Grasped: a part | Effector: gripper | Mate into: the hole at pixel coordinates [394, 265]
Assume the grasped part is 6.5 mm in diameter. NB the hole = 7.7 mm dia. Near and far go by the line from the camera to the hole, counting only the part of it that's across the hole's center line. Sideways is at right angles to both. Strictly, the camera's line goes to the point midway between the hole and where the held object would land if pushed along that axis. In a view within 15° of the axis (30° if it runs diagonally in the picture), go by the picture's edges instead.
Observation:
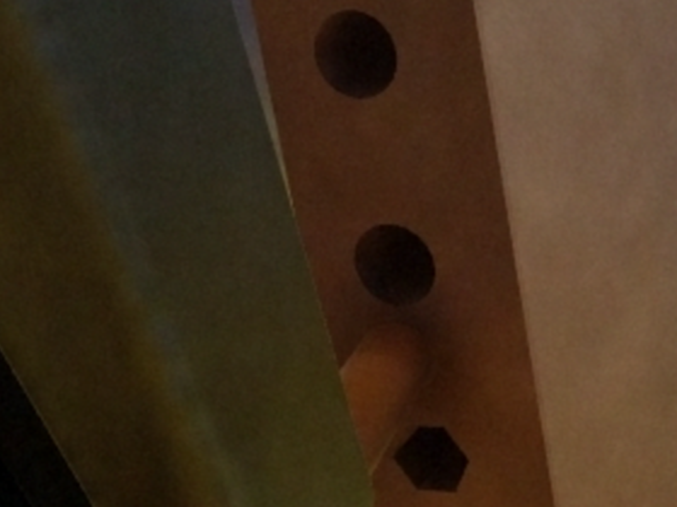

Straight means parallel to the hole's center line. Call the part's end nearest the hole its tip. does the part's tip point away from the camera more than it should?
yes

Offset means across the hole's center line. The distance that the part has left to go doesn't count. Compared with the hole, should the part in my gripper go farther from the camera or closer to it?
It should go closer to the camera.

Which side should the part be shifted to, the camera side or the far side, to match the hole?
The camera side, 5.4 mm.

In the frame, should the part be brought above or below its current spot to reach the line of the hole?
Above
